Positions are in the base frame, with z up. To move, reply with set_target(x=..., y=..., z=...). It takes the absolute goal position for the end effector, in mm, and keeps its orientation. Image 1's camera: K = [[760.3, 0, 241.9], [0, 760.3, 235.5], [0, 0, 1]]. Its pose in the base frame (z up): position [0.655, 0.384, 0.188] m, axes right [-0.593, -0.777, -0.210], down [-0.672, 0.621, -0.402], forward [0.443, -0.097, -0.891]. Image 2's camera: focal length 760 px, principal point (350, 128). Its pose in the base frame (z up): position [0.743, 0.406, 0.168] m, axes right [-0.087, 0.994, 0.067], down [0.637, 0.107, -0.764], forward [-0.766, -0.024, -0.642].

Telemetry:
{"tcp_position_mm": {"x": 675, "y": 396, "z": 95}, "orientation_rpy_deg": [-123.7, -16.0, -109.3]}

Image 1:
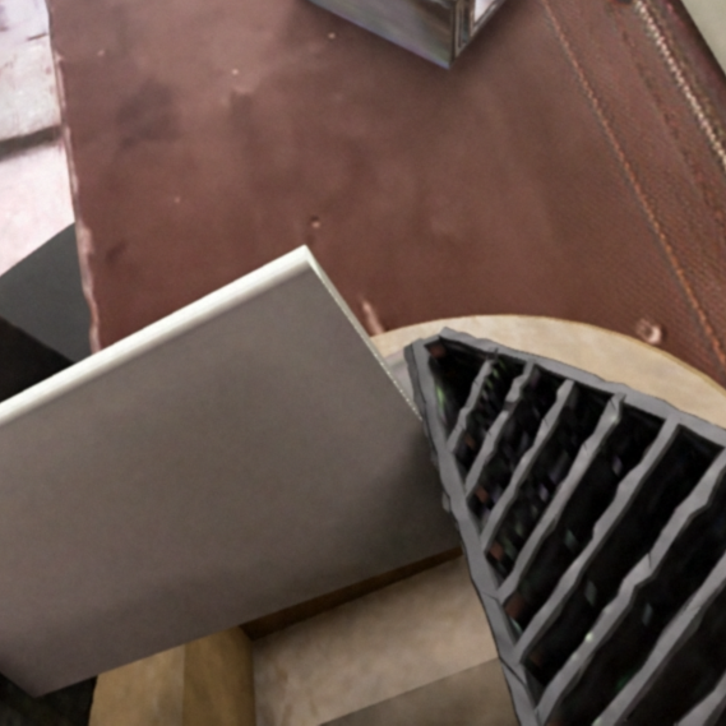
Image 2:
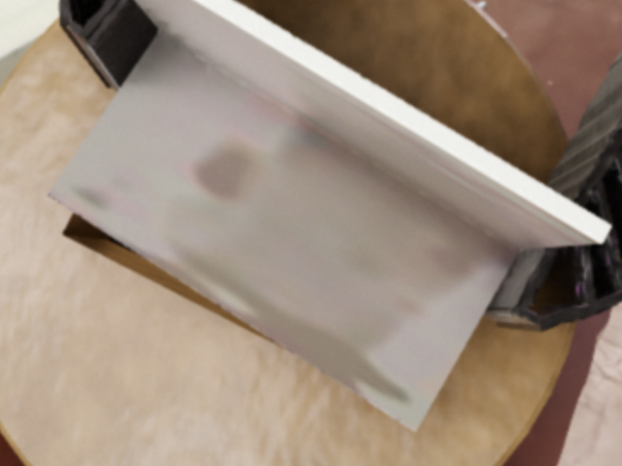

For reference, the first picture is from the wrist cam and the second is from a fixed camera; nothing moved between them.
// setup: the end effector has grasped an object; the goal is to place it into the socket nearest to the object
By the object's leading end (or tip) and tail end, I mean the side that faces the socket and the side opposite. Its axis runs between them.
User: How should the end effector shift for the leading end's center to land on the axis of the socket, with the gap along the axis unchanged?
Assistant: set_target(x=675, y=389, z=94)
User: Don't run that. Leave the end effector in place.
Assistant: set_target(x=675, y=396, z=95)
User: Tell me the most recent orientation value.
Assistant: [-123.7, -16.0, -109.3]
